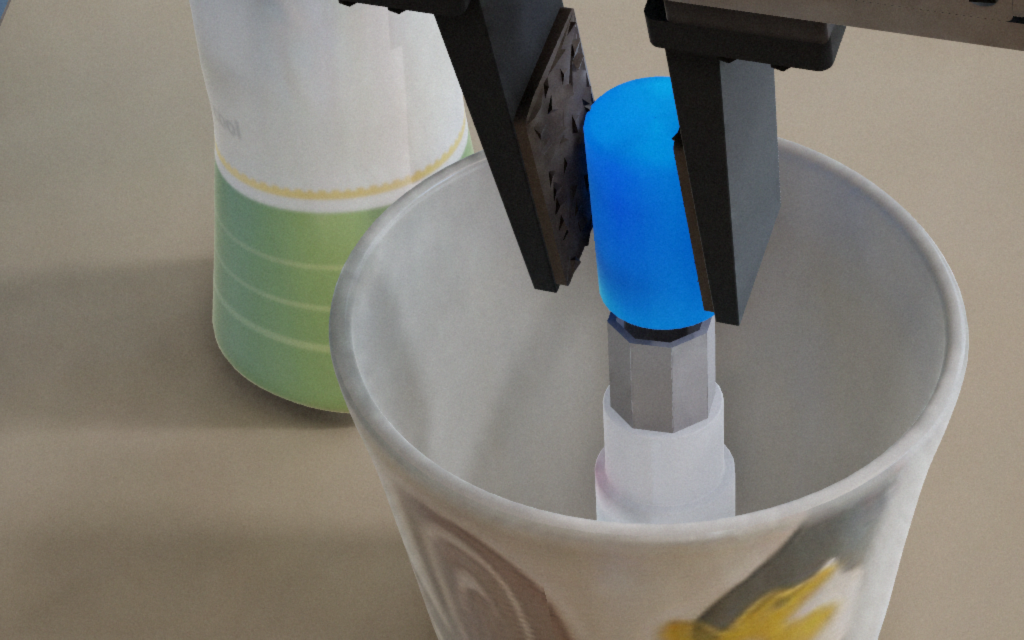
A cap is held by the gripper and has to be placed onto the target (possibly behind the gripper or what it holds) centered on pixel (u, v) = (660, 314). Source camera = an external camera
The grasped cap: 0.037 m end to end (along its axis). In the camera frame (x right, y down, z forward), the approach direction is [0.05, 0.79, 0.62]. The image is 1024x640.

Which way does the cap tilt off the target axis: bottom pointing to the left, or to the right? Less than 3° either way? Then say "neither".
neither

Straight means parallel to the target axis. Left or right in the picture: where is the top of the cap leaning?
Left

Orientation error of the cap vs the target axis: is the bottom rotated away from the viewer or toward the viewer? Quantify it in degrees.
Away, 4.8°

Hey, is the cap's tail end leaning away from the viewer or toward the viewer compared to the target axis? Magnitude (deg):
Toward, 4.8°

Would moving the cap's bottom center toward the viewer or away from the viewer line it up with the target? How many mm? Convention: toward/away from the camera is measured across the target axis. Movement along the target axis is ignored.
Toward, 4.8 mm

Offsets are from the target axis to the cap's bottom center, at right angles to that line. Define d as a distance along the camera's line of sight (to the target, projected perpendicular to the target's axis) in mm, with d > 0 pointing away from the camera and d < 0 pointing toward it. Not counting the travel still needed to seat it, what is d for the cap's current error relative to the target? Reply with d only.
4.8

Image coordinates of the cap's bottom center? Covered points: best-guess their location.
(667, 283)

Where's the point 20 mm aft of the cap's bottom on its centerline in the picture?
(661, 196)

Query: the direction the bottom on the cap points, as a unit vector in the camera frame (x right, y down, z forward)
[0.09, 0.73, 0.68]

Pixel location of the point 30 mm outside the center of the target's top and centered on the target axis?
(657, 172)

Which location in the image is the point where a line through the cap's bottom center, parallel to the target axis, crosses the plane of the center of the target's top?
(667, 297)

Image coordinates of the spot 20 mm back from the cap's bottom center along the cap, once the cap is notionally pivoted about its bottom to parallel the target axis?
(665, 190)
